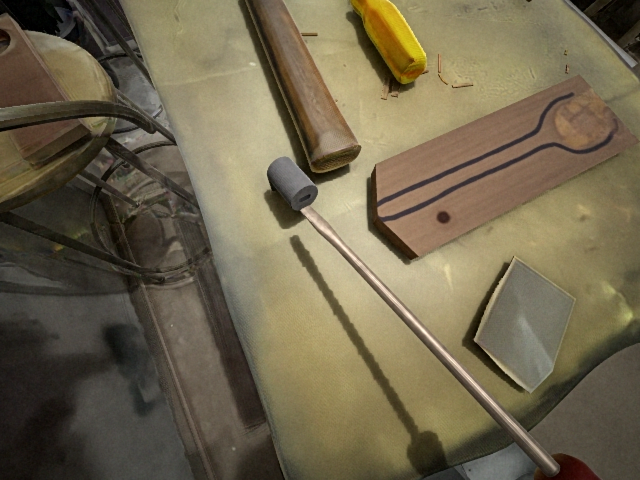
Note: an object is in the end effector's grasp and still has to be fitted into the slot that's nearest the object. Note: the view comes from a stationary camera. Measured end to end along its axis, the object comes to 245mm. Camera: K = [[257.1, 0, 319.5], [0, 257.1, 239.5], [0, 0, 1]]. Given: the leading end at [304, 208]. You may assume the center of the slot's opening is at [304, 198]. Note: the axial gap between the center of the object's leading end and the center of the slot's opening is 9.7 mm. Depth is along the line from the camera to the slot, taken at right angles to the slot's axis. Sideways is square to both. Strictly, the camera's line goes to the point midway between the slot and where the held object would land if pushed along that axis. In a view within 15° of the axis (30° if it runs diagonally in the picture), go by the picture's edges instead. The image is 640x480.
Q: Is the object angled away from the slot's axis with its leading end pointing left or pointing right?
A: left

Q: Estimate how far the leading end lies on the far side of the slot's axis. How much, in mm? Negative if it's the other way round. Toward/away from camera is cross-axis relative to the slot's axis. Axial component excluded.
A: -6.4

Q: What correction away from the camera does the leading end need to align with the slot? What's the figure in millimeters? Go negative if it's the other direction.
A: 6.4

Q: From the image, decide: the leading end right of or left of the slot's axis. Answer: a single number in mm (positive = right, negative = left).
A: -4.0

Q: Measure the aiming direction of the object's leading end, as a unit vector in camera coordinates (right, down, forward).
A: [-0.60, -0.67, 0.44]

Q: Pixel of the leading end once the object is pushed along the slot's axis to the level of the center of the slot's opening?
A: [296, 198]
